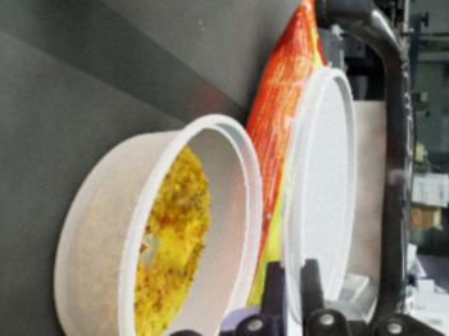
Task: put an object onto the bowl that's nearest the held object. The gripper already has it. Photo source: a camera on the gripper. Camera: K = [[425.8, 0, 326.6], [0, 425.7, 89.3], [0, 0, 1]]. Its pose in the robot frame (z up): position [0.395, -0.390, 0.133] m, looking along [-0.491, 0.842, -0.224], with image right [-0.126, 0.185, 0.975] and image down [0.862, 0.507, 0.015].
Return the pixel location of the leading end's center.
(321, 188)
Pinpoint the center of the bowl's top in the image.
(215, 244)
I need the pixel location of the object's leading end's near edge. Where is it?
(283, 173)
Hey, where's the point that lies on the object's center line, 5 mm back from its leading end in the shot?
(330, 188)
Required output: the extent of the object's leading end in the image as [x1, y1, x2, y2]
[279, 66, 344, 325]
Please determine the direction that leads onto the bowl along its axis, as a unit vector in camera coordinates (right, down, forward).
[-0.97, -0.02, 0.22]
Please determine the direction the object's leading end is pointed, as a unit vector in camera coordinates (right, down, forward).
[-0.97, -0.02, 0.23]
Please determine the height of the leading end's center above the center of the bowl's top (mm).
41.7 mm
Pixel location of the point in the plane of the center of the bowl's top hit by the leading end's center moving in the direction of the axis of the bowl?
(243, 182)
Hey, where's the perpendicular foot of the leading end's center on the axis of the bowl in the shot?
(303, 254)
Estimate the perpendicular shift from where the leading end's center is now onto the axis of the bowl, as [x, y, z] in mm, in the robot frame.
[34.4, -15.8, 0.0]
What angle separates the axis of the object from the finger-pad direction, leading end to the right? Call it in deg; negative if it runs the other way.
-72
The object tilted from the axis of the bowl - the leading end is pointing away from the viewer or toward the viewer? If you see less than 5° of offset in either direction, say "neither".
neither
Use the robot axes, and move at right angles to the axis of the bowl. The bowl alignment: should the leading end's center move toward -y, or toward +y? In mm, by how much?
-y, 15.8 mm
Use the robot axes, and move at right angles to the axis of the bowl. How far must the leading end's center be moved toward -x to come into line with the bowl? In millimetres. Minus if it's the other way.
-34.4
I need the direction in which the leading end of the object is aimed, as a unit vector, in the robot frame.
[-0.01, 0.00, -1.00]
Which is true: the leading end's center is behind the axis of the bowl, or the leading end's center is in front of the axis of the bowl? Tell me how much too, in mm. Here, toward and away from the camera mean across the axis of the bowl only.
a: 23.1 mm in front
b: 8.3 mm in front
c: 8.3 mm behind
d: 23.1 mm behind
d
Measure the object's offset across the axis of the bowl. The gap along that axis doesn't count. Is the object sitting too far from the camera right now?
Yes
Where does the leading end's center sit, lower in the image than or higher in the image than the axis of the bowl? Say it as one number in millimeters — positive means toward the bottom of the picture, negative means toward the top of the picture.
-30.0
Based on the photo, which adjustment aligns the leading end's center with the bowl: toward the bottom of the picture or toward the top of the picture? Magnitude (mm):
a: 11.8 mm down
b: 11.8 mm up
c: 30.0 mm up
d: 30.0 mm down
d
